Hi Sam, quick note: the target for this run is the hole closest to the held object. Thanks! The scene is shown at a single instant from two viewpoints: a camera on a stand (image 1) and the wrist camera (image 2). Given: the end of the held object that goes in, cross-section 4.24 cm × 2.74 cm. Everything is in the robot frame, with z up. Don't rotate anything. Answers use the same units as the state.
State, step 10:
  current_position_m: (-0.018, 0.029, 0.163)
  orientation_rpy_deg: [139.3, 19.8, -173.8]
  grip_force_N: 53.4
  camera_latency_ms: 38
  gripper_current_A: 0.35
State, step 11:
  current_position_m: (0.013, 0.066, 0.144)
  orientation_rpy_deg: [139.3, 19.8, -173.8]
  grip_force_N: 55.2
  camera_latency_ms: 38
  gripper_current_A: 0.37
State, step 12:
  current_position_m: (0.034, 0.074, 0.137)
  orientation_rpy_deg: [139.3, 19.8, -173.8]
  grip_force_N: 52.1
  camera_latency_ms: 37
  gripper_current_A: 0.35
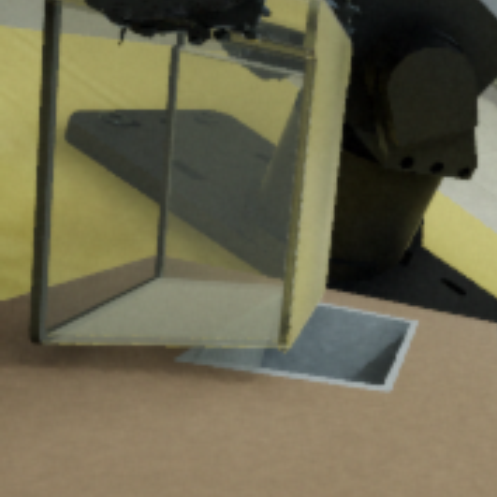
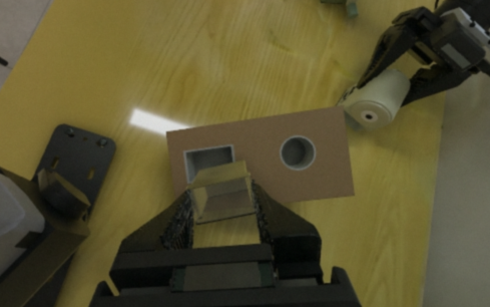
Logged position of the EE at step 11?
(0.013, 0.066, 0.144)
